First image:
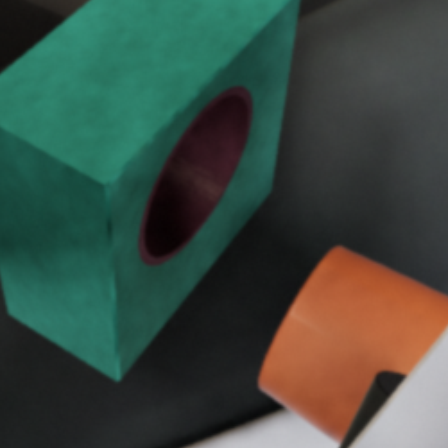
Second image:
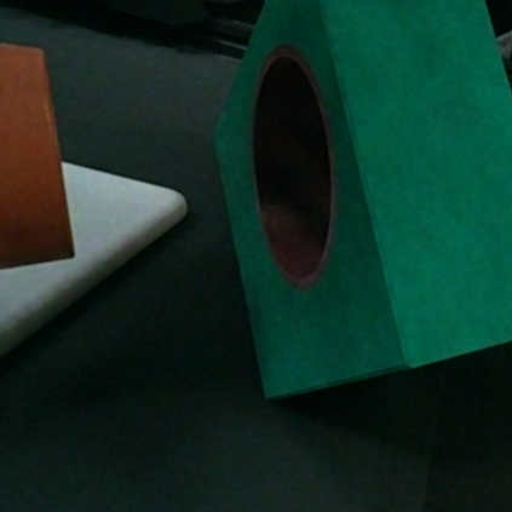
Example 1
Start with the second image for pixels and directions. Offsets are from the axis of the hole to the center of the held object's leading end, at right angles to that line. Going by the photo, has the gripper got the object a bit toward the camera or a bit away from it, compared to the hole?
A bit away from the camera, 16.7 mm.

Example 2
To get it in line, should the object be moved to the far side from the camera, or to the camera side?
To the camera side, 16.7 mm.

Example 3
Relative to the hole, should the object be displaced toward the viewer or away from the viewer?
Toward the viewer

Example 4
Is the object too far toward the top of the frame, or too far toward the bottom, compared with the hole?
Too far toward the top

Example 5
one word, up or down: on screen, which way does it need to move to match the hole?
down
